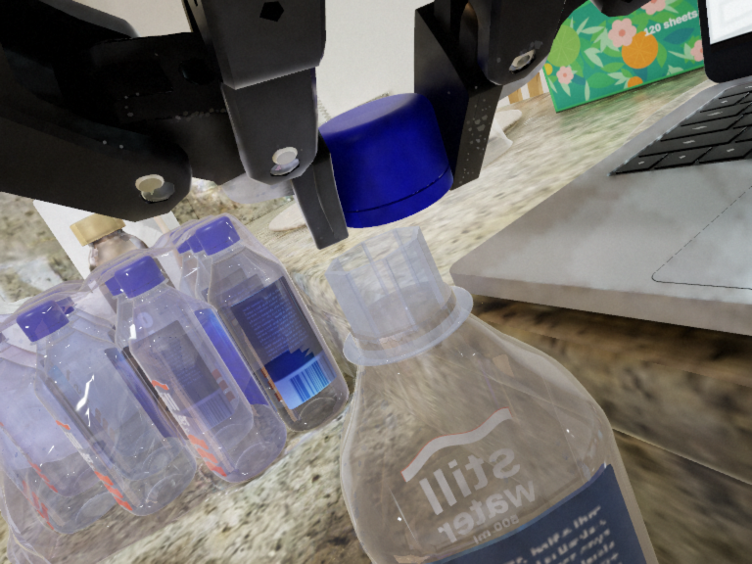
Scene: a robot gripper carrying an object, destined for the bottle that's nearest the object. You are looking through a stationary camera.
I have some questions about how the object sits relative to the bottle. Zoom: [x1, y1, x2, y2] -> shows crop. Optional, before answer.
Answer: [250, 120, 480, 350]
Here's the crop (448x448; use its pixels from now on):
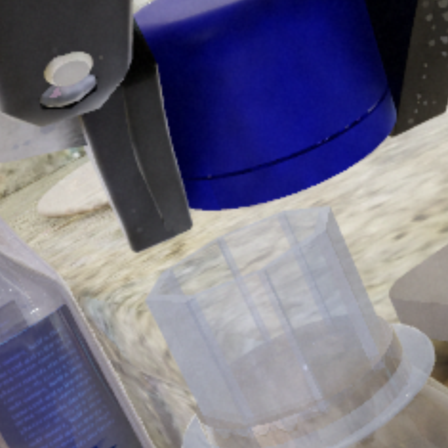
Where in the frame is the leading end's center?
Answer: [280, 151]
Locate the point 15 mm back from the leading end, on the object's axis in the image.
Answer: [239, 33]
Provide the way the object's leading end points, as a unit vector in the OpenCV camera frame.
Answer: [0.33, 0.82, 0.47]
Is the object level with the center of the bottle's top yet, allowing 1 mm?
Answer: No
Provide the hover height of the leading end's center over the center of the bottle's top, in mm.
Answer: 6.8 mm
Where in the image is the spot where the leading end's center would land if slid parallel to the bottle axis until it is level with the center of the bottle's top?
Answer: [302, 201]
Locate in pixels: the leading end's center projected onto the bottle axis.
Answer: [213, 199]
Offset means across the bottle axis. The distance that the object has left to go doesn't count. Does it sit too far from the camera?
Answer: Yes.
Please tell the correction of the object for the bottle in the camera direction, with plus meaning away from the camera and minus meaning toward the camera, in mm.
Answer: -10.1 mm
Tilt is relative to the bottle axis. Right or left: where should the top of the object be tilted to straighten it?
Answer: left
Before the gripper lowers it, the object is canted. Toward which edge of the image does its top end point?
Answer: Right
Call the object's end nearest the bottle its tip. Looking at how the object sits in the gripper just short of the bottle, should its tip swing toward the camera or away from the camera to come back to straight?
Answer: Its tip should swing 10° toward the camera.
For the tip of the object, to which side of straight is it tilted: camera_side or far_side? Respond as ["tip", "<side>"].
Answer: ["tip", "far_side"]
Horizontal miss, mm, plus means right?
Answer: 9.4 mm
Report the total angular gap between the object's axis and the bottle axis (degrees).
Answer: 11°
